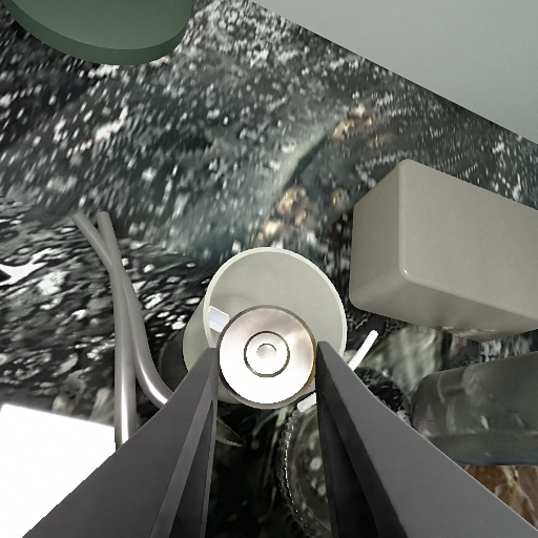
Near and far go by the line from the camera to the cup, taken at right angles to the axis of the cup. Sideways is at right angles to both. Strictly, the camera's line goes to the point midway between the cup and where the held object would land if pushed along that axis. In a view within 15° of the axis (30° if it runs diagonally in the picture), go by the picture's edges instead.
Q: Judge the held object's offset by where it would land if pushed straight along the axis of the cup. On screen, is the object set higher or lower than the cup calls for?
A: lower
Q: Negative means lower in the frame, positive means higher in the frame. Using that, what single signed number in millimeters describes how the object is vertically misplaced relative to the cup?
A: -8.9 mm
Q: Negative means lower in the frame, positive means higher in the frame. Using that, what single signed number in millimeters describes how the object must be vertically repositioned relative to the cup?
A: +8.9 mm
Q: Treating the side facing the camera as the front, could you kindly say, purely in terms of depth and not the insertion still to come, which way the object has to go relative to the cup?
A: Toward the back
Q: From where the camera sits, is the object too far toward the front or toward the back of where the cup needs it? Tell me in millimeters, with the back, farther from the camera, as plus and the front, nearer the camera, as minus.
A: -23.8 mm
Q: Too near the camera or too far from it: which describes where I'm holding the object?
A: Too near the camera.
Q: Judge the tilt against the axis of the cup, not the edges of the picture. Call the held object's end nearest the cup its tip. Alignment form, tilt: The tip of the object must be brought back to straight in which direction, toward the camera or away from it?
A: The tip must be brought back 18° toward the camera.
